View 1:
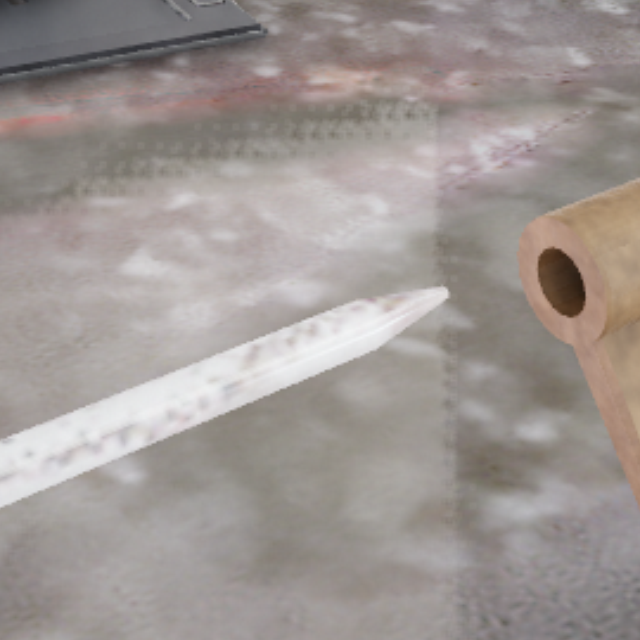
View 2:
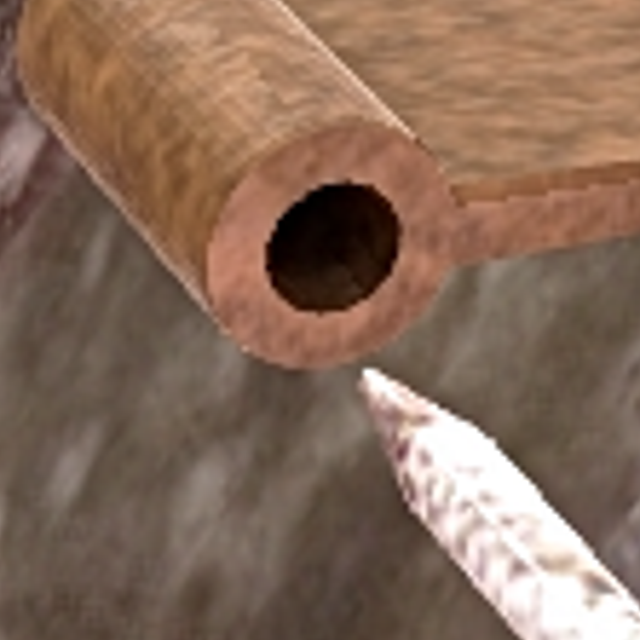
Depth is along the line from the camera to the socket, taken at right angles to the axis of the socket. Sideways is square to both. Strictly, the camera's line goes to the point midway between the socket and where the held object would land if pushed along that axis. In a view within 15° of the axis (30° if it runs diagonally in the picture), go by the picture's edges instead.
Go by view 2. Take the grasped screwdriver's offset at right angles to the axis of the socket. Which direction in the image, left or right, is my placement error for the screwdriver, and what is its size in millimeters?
Left, 3 mm
